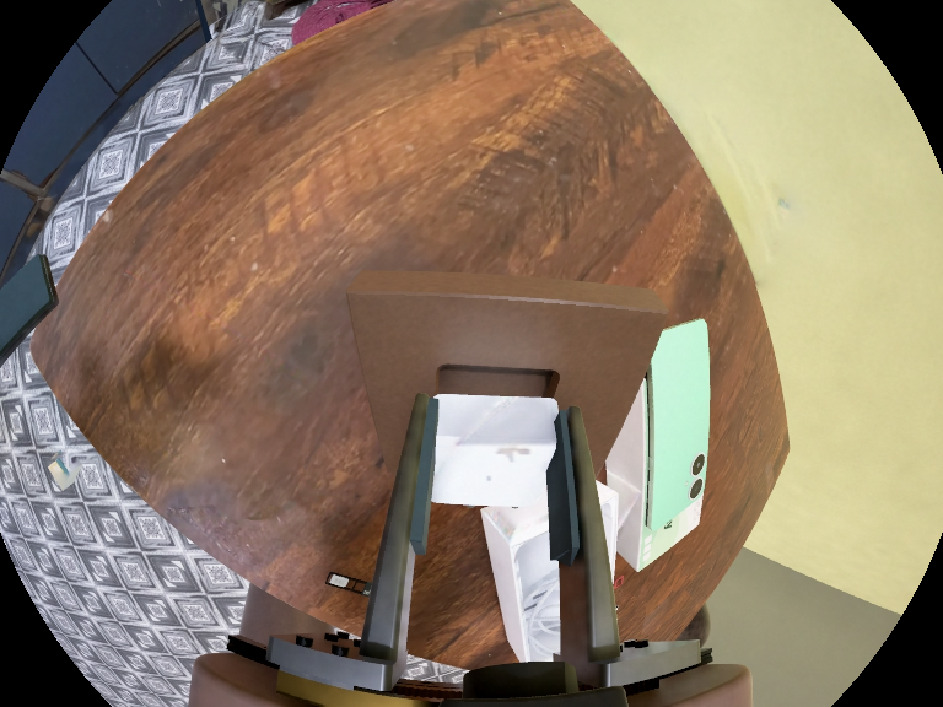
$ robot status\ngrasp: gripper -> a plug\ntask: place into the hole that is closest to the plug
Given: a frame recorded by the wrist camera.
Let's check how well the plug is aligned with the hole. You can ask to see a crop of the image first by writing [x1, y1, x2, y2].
[340, 290, 610, 560]
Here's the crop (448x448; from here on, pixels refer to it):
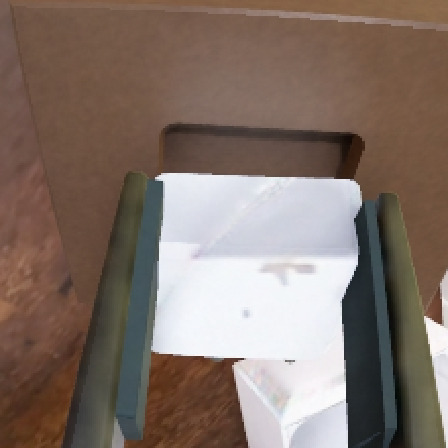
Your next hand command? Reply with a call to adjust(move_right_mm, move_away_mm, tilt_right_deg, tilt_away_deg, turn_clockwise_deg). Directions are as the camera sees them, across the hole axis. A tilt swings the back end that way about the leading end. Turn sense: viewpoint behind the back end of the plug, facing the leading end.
adjust(0.6, -0.4, 0, -1, 1)
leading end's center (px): (247, 235)
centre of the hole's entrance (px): (251, 200)
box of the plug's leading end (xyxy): [143, 166, 358, 288]
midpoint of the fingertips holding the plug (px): (257, 218)
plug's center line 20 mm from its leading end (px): (245, 308)
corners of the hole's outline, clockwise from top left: (148, 121), (366, 134), (333, 261), (157, 251)
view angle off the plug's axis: 51 degrees
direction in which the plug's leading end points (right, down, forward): [0.06, -0.61, 0.79]
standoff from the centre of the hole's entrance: 11.3 mm
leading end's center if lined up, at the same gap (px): (250, 235)
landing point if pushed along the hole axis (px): (248, 201)
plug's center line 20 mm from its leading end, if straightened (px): (244, 307)
